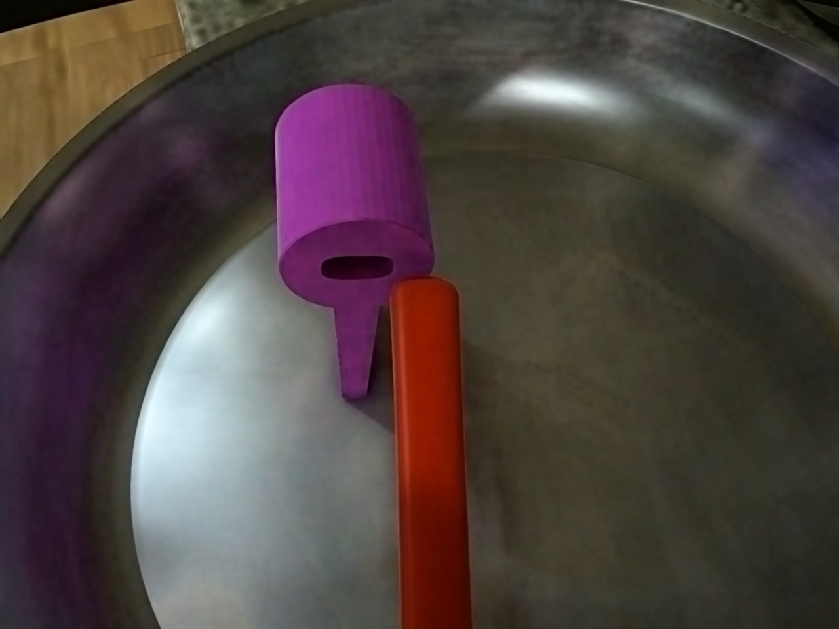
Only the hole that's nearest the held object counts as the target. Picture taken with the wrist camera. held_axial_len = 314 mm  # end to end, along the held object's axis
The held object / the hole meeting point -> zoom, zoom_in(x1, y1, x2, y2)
zoom_in(180, 100, 550, 470)
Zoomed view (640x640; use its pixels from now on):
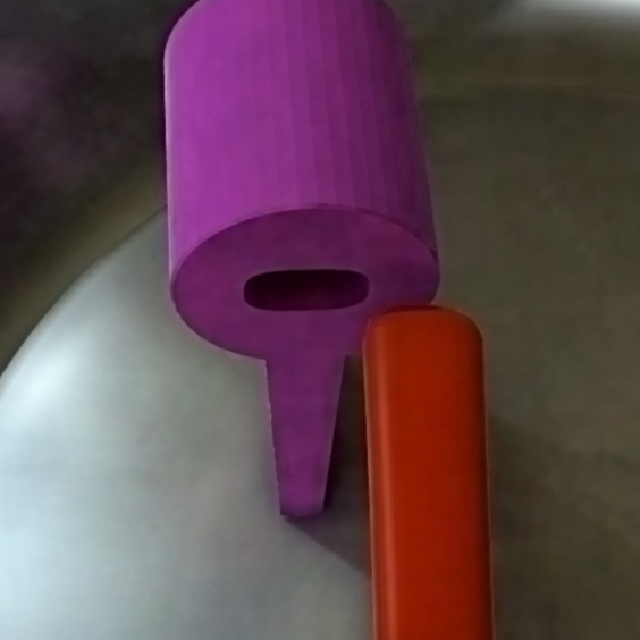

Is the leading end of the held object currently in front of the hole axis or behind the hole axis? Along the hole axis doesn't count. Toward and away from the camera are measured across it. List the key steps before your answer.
Leading end at (421, 312), hole at (306, 290)
Gap along the axis ≈ 7.2 mm
Pushed straight in, it lands at (416, 271)
Its miss has a component of 8.2 px toward the viewer
Scale that way ≈ 3.98 px/mm
Offset = 8.2 / 3.98 = 2.1 mm
Answer: In front

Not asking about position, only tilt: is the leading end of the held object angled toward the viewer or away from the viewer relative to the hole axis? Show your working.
If it were straight, the held object would be seen about 56° from end-on
It's seen about 52° from end-on
Its rear end leans 56 - 52 = 4° toward the viewer, so its leading end points away from the viewer
Answer: Away

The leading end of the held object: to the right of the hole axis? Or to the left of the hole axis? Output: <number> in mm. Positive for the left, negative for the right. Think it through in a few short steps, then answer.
Leading end at (421, 312), hole at (306, 290)
Gap along the axis ≈ 7.2 mm
Pushed straight in, it lands at (416, 271)
Its miss has a component of 111.3 px to the right
Scale that way ≈ 6.94 px/mm
Offset = 111.3 / 6.94 = 16.0 mm
Answer: -16.0

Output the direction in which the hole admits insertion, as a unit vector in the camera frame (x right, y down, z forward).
[-0.10, -0.85, 0.52]

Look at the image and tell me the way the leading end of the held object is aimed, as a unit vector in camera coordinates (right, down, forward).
[-0.03, -0.81, 0.58]

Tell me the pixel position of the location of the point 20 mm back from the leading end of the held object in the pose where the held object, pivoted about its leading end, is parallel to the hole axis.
(437, 435)
